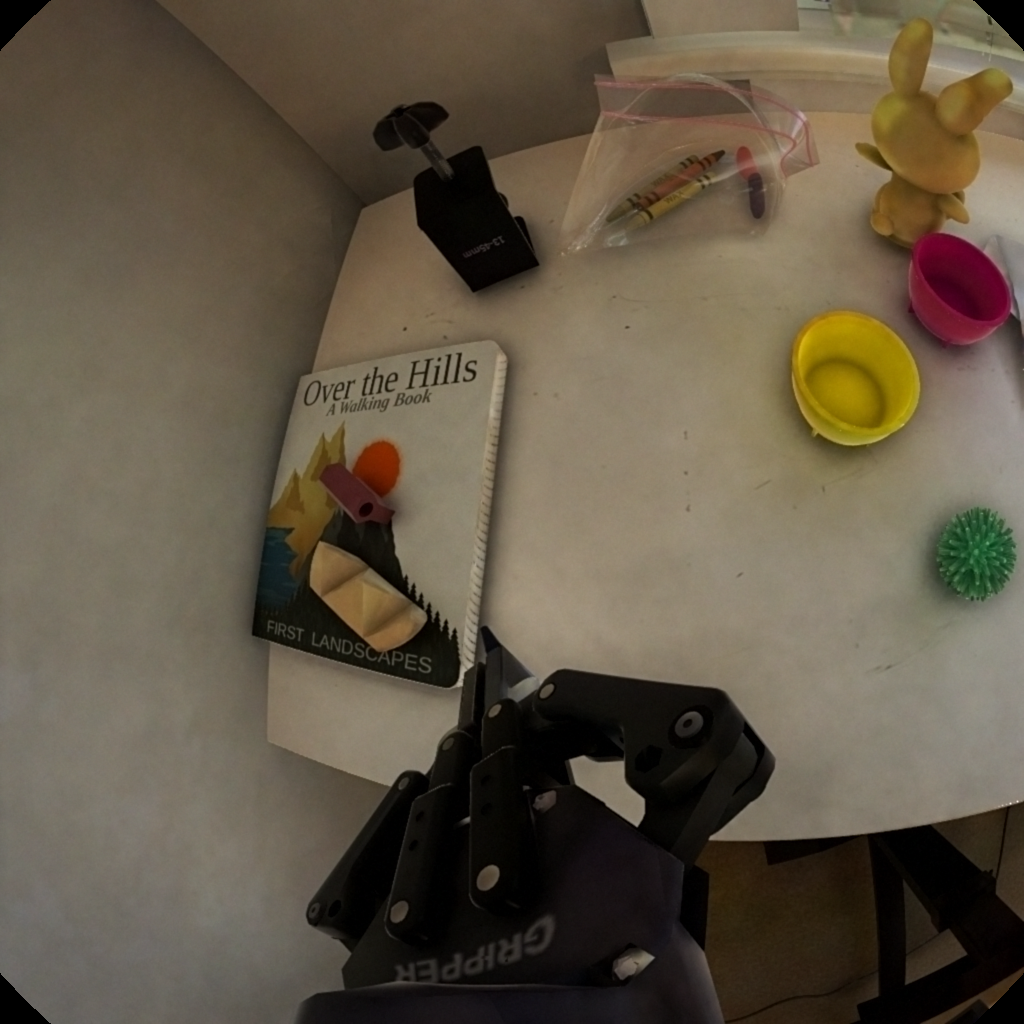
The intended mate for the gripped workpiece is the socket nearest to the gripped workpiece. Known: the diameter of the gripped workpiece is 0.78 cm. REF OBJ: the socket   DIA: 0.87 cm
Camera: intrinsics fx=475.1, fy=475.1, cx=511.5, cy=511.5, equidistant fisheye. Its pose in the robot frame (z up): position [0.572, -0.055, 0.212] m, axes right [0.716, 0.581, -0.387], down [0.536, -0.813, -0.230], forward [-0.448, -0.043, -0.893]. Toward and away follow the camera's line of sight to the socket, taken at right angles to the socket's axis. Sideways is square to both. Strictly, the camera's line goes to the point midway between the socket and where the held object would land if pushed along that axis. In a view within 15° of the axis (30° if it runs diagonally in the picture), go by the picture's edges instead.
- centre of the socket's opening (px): x=366, y=509
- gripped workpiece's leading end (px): x=483, y=627
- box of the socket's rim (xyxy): [358, 502, 373, 517]
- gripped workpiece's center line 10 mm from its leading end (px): x=492, y=647
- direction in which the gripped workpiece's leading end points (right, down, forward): [-0.40, -0.64, 0.66]
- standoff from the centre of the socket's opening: 87 mm
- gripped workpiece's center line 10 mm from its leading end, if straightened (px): x=500, y=643
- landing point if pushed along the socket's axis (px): x=363, y=512

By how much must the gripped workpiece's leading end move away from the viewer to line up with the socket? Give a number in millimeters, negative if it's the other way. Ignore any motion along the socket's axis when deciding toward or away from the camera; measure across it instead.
0

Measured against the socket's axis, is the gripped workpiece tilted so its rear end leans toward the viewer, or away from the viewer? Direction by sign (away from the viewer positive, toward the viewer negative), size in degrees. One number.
-12

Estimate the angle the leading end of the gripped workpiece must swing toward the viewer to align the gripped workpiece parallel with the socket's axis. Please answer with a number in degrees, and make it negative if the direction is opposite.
+12

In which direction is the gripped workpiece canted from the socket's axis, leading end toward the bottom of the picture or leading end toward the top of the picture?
up

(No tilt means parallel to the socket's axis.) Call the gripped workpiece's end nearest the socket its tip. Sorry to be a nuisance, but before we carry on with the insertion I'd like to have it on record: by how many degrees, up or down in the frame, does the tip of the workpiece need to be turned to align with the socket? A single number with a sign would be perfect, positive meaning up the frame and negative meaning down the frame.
-19°

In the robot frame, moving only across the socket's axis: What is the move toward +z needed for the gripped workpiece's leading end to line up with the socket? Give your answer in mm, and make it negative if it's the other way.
-1

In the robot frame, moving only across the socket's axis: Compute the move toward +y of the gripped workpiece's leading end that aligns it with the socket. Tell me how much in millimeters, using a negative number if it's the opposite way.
+2

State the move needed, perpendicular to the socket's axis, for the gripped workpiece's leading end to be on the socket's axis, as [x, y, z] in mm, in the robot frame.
[0.0, 1.9, -0.7]

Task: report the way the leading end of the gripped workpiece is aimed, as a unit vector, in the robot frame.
[-0.92, 0.26, -0.29]
